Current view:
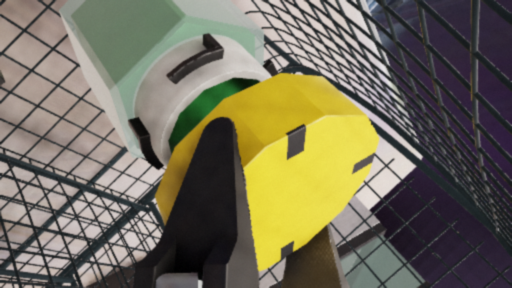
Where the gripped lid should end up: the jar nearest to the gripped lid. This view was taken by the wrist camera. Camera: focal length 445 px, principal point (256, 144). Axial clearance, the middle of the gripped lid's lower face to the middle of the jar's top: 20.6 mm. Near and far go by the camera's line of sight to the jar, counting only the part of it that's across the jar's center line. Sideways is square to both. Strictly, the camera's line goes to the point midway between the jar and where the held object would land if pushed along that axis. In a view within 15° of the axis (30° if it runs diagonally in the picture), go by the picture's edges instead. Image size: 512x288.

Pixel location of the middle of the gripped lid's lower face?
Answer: (254, 162)

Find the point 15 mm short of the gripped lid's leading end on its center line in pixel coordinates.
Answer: (284, 198)

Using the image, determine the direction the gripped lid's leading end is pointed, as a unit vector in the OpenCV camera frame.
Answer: [-0.55, -0.64, 0.54]

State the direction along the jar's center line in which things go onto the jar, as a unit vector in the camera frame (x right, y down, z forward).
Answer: [-0.54, -0.64, 0.54]

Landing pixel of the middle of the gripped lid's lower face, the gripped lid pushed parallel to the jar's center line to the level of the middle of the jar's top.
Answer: (219, 119)

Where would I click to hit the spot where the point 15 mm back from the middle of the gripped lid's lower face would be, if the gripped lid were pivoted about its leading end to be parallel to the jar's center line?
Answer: (284, 198)

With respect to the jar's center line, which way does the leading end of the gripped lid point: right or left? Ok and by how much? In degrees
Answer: 0 degrees

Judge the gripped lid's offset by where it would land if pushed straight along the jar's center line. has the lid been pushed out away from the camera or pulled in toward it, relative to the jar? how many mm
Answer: pulled in toward the camera, 4.8 mm

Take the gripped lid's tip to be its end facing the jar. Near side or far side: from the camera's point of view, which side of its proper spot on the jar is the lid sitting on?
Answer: Near side
